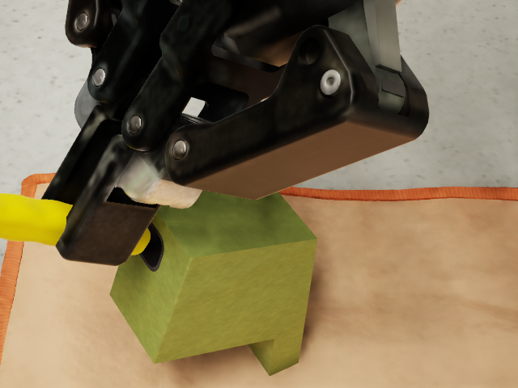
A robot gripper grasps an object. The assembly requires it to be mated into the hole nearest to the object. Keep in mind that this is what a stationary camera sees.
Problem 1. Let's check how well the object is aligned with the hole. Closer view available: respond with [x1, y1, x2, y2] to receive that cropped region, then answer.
[10, 110, 230, 330]
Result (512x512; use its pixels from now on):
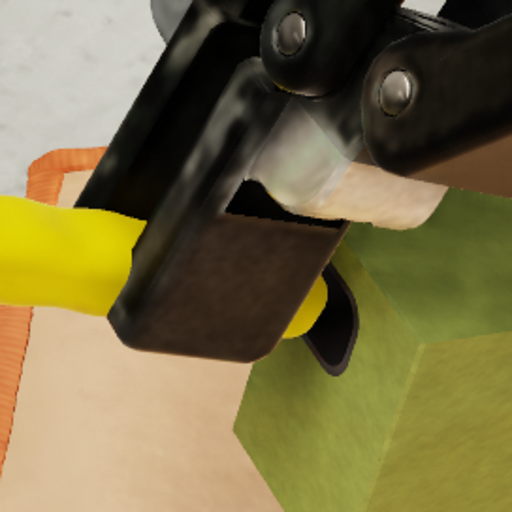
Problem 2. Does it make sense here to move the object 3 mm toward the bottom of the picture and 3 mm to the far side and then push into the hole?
Not yet. Tilt the object's rear end 12° toward the bottom of the picture and 11° to the far side, pivoting on its leading end. Then make that move, and guide it straight in.
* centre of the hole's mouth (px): (326, 314)
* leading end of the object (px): (308, 292)
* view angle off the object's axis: 50°
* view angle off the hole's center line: 60°
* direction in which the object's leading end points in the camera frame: [0.69, 0.14, 0.71]
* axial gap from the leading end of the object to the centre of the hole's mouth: 4 mm
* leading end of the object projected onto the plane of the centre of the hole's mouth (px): (334, 289)
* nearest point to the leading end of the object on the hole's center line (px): (300, 318)
